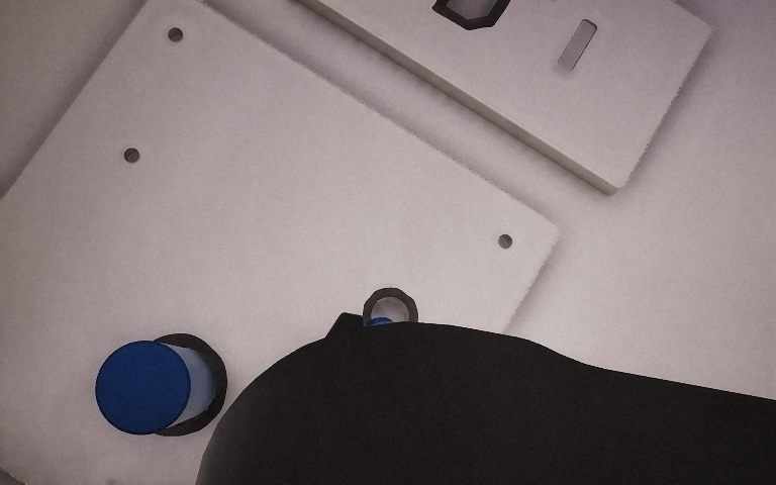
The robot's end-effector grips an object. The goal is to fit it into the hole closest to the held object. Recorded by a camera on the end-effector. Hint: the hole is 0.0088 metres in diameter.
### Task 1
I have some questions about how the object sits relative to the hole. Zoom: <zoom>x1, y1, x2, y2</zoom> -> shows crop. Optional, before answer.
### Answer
<zoom>300, 270, 440, 410</zoom>
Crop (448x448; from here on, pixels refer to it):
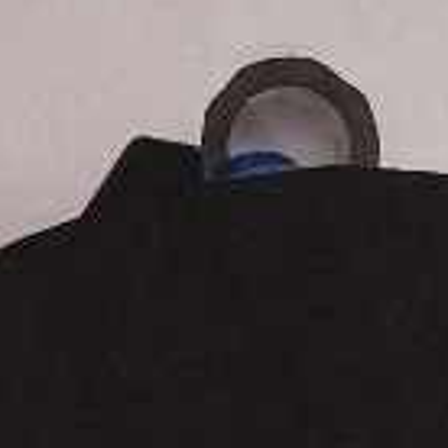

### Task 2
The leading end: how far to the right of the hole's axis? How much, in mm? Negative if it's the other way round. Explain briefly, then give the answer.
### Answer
Leading end at (258, 213), hole at (290, 147)
Gap along the axis ≈ 16.8 mm
Pushed straight in, it lands at (235, 223)
Its miss has a component of 55.1 px left
Scale that way ≈ 14.19 px/mm
Offset = 55.1 / 14.19 = 3.9 mm
So: -3.9

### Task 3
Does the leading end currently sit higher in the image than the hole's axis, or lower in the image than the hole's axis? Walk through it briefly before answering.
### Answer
Leading end at (258, 213), hole at (290, 147)
Gap along the axis ≈ 16.8 mm
Pushed straight in, it lands at (235, 223)
Its miss has a component of 76.7 px toward the bottom of the picture
Scale that way ≈ 14.21 px/mm
Offset = 76.7 / 14.21 = 5.4 mm
So: lower

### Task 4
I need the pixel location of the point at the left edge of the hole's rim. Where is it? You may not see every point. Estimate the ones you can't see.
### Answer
(227, 146)

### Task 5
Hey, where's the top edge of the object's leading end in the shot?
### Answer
(259, 148)
